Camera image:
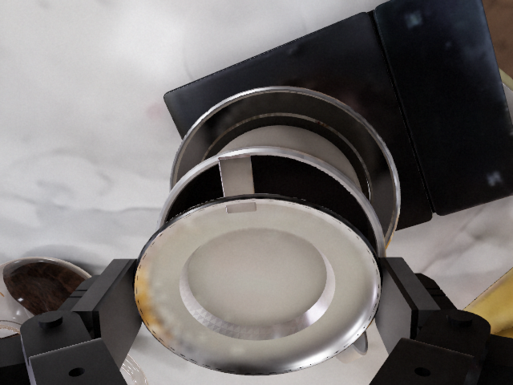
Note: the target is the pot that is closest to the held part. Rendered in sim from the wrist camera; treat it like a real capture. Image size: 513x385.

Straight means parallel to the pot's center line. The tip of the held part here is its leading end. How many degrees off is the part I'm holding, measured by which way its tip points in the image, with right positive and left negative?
-10°

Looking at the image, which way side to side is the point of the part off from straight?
Left

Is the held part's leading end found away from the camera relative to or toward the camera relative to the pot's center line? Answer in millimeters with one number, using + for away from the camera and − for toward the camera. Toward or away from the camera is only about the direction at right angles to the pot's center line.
1

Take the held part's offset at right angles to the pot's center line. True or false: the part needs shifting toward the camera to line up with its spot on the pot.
True

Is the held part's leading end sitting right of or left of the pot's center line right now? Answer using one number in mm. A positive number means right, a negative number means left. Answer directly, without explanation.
-1

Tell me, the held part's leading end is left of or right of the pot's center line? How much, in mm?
Left, 1 mm

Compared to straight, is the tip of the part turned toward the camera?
Yes

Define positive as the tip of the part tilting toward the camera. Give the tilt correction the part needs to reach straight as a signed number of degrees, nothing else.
-11

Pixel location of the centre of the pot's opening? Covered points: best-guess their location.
[266, 260]

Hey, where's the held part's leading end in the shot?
[257, 275]

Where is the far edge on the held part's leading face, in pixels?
[242, 323]

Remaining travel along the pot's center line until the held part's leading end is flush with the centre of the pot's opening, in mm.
8 mm

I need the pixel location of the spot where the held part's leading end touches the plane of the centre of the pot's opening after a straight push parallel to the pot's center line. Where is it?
[260, 262]

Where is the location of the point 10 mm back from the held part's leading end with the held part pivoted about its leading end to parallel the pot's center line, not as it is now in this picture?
[252, 293]
